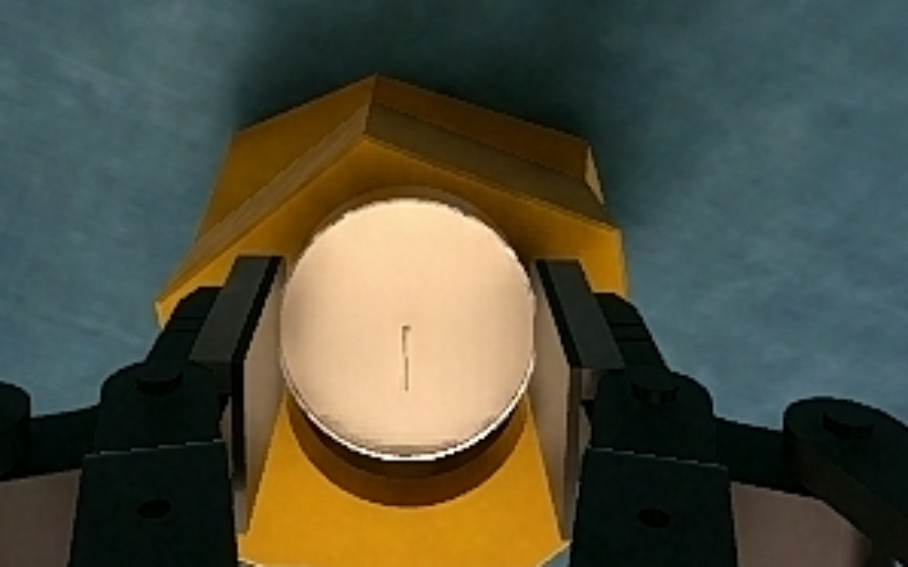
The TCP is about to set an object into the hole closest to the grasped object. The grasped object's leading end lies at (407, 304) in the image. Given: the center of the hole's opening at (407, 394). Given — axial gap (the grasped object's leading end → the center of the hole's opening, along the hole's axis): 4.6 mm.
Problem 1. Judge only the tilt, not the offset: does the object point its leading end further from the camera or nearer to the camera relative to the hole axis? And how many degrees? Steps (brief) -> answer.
If it were straight, the object would be seen about 21° from end-on
It's seen about 14° from end-on
Its rear end leans 21 - 14 = 7° nearer to the camera, so its leading end points further from the camera
Answer: 7° further
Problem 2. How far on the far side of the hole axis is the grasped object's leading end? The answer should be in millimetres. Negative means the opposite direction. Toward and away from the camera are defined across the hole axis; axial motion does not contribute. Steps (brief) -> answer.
Leading end at (407, 304), hole at (407, 394)
Gap along the axis ≈ 4.6 mm
Pushed straight in, it lands at (407, 293)
Its miss has a component of 100.3 px nearer to the camera
Scale that way ≈ 5.79 px/mm
Offset = 100.3 / 5.79 = 17.3 mm
Answer: -17.3
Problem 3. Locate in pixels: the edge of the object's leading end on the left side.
(288, 303)
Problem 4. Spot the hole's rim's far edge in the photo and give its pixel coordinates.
(407, 507)
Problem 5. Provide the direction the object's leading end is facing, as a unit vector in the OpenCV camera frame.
[0.01, -0.02, 1.00]
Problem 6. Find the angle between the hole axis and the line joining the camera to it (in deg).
26
